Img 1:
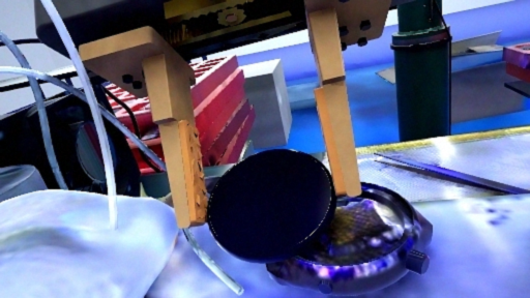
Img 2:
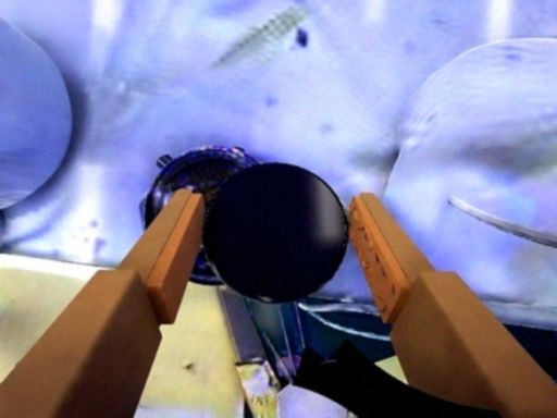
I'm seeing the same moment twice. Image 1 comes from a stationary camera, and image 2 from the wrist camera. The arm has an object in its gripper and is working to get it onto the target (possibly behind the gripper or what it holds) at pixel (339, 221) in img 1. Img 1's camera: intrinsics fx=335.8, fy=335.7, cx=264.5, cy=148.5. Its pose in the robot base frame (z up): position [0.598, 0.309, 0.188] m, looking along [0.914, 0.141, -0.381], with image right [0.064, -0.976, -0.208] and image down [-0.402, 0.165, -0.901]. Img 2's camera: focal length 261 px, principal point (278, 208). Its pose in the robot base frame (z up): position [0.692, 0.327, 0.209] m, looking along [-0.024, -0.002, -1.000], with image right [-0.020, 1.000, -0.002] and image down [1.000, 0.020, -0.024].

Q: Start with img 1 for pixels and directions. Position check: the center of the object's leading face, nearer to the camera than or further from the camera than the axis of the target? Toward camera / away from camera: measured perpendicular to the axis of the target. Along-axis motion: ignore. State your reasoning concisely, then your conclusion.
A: Img 1: leading end at (270, 201), target at (339, 221)
Img 2: leading end at (276, 227), target at (214, 215)
Let g be the gap along the axis, d the offset away from img 1's camera, and s the offset to the right in img 1
s ≈ -21.4 mm
In img 1 it looks 9.1 mm out along the axis: 0.8 g + 0.59 d + 0.07 s = 9.1
In img 2 it looks 3.9 mm across the axis (down is positive): 1.0 d + 0.04 s = 3.9
Solving: g = 9.7 mm, d = 4.8 mm
So: further

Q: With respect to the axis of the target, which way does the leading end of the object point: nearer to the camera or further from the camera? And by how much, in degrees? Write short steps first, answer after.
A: If it were straight, the object would be seen about 59° from end-on
It's seen about 38° from end-on
Its rear end leans 59 - 38 = 21° nearer to the camera, so its leading end points further from the camera
So: further, 21°

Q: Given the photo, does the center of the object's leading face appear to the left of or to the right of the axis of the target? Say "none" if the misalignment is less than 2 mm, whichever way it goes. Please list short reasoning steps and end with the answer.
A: Leading end at (270, 201), target at (339, 221)
Gap along the axis ≈ 9.6 mm
Pushed straight on, it lands at (276, 223)
Its miss has a component of 62.9 px to the left
Scale that way ≈ 2.94 px/mm
Offset = 62.9 / 2.94 = 21.4 mm
So: left
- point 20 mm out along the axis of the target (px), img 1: (331, 168)
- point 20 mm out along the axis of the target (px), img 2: (195, 215)
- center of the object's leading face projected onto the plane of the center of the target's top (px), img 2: (276, 226)
